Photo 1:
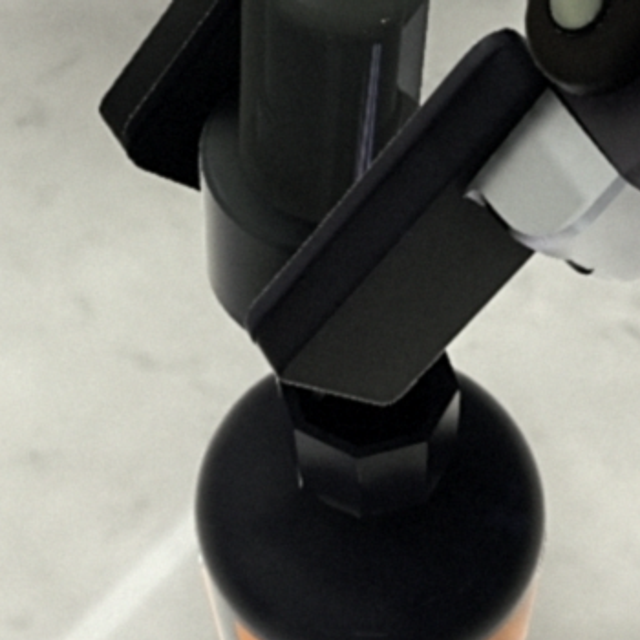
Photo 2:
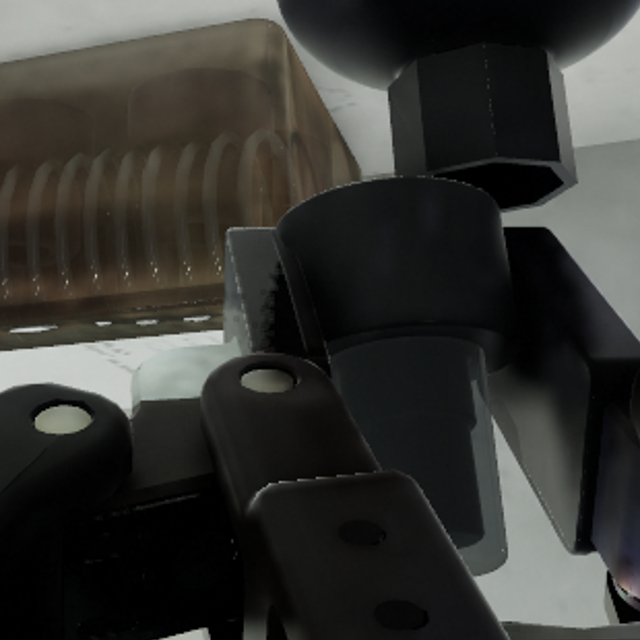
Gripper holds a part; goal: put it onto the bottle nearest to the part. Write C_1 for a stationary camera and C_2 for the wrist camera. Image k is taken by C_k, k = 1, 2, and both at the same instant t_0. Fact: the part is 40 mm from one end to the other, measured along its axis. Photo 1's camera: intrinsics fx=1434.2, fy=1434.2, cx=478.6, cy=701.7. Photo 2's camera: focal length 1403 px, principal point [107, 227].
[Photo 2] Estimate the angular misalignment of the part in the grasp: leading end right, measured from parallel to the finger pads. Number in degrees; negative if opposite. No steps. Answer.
-1
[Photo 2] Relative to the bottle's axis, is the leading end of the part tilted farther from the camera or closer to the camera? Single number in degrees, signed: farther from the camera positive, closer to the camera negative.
5
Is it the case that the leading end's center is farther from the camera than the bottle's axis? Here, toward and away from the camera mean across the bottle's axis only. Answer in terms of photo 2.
No
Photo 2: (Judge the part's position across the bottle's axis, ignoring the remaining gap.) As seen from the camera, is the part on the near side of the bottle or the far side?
near
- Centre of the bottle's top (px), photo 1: [367, 377]
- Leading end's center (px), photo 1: [320, 266]
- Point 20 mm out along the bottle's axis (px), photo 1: [363, 264]
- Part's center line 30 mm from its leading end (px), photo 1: [333, 54]
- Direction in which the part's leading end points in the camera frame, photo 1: [-0.14, 0.39, 0.91]
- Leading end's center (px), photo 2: [384, 223]
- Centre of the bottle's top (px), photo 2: [485, 188]
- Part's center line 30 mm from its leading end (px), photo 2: [416, 476]
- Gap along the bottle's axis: 5 mm
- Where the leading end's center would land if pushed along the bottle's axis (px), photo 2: [381, 186]
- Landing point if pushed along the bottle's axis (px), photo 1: [322, 291]
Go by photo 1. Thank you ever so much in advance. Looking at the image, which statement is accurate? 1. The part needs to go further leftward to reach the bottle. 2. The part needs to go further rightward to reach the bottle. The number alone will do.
2
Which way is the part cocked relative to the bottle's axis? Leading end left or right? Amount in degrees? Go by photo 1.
Left, 5°
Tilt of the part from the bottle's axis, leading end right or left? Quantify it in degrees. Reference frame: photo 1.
Left, 5°
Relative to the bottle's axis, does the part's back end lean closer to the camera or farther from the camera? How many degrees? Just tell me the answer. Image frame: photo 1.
Farther, 2°
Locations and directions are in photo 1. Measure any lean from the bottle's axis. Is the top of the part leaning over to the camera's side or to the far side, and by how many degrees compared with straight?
To the far side, 2 degrees.
